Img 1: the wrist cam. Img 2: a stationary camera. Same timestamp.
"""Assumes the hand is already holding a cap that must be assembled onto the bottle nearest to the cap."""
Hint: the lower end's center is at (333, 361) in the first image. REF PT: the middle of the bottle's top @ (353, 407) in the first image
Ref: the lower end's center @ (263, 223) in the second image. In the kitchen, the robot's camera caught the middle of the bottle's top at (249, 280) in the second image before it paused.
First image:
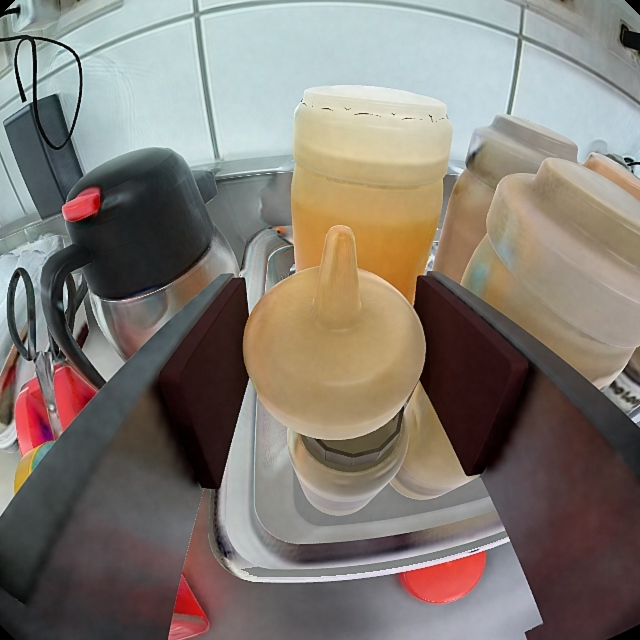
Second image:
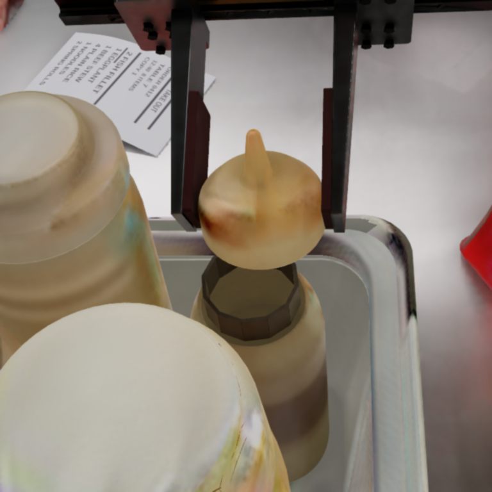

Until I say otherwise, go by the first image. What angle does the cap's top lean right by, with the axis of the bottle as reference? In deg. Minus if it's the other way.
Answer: 1

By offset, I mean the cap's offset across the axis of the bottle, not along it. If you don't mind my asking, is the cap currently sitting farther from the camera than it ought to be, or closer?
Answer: closer

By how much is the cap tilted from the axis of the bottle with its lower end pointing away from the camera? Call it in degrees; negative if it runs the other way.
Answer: 4

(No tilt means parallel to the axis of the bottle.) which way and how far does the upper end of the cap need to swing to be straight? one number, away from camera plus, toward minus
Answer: +4°
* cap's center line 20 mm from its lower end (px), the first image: (336, 314)
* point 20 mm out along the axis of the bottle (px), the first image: (358, 379)
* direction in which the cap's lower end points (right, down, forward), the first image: [0.01, 0.60, 0.80]
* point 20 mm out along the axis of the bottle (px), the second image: (244, 248)
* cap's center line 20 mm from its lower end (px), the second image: (258, 181)
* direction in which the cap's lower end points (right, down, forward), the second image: [0.10, 0.66, 0.74]
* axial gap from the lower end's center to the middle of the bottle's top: 32 mm
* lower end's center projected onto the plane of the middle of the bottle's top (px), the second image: (270, 277)
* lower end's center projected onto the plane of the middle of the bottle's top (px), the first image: (331, 412)
